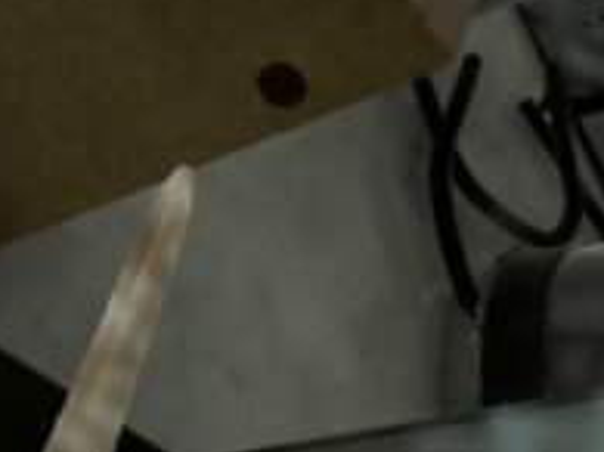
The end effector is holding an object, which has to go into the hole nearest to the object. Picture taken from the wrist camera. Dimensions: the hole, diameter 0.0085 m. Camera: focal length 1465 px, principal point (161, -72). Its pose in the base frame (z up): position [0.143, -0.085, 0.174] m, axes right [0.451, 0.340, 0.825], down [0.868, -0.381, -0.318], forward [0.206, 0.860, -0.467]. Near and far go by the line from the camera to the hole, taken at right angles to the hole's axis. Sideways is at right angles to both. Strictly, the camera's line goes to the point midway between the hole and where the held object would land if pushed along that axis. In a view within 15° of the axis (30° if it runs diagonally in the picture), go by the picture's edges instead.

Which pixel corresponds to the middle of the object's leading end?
(185, 172)
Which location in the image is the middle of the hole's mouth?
(281, 85)
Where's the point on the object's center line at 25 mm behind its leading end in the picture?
(162, 231)
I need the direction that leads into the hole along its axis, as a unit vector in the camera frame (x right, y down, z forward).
[0.34, -0.38, 0.86]
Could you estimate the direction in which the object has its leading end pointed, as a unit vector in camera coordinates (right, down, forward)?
[0.13, -0.15, 0.98]
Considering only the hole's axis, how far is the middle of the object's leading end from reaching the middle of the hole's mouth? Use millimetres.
30.0 mm
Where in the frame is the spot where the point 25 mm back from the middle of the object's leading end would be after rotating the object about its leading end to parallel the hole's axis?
(125, 269)
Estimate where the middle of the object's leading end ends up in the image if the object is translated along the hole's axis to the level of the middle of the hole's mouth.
(243, 78)
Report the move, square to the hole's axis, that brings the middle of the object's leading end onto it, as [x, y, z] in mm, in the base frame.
[3.1, 0.0, 5.8]
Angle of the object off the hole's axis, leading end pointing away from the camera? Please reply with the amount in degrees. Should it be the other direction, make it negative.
19
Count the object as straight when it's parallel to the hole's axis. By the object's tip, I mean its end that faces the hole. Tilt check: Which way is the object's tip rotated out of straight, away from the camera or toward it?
The tip is rotated 19° away from the camera.
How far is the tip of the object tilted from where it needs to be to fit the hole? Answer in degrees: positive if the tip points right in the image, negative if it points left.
-4°
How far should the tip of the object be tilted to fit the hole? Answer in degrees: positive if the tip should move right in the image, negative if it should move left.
+4°
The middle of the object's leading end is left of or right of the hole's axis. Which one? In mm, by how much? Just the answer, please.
6.0 mm left
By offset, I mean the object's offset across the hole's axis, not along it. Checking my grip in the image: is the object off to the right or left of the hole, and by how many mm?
Left, 6.0 mm
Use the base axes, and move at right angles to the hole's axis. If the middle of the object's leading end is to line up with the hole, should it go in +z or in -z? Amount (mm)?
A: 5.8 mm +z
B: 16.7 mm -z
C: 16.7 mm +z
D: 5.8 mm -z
A
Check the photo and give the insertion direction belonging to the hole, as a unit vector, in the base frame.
[0.00, 1.00, 0.00]
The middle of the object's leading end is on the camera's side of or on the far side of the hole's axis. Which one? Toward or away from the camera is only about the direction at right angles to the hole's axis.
far side
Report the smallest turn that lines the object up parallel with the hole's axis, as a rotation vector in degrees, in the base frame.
[17, 0, 8]
